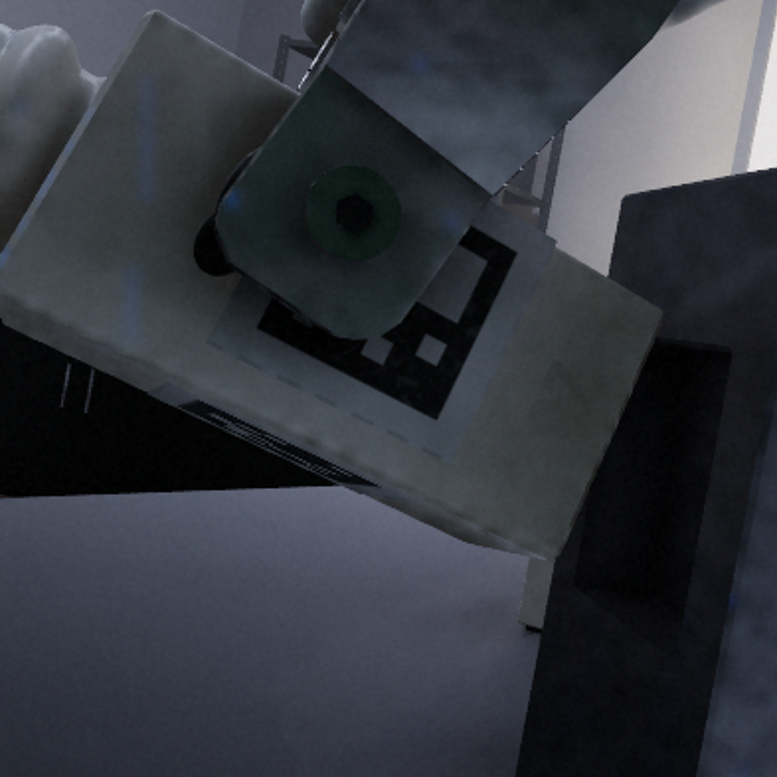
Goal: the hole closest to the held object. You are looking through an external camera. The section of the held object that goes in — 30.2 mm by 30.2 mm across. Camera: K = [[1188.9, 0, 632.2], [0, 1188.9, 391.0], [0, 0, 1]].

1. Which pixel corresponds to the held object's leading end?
(562, 436)
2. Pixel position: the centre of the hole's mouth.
(644, 479)
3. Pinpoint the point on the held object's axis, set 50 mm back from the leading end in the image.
(156, 222)
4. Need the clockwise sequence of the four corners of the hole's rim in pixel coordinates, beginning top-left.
(619, 332), (734, 345), (675, 662), (572, 586)
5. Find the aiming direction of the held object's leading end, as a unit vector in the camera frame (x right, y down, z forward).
[0.81, 0.45, 0.36]
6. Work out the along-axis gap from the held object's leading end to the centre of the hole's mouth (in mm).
7.5 mm
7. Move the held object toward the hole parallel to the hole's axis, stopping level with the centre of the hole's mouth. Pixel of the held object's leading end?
(620, 445)
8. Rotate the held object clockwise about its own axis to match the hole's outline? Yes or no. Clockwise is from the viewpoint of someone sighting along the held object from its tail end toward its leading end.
Yes
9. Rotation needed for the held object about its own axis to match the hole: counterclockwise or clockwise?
Clockwise
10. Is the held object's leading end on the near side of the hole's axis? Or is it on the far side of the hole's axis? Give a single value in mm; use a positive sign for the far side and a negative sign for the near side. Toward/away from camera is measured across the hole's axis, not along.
8.6
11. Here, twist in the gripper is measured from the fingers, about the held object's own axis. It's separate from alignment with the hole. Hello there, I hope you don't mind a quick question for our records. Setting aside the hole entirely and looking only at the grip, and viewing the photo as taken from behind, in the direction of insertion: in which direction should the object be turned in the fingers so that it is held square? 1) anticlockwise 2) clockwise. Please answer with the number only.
2
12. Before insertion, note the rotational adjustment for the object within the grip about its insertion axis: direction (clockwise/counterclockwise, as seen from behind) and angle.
Clockwise, 9°
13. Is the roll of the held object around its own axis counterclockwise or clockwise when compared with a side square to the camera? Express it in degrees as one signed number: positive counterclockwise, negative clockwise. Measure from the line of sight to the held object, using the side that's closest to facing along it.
11
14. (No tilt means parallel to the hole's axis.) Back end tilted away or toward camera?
toward
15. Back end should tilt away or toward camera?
away
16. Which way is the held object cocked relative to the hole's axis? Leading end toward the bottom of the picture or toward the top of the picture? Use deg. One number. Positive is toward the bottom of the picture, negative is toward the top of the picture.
18
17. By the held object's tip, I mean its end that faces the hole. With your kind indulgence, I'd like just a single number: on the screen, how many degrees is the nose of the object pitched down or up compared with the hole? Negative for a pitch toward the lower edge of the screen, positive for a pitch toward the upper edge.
-18°
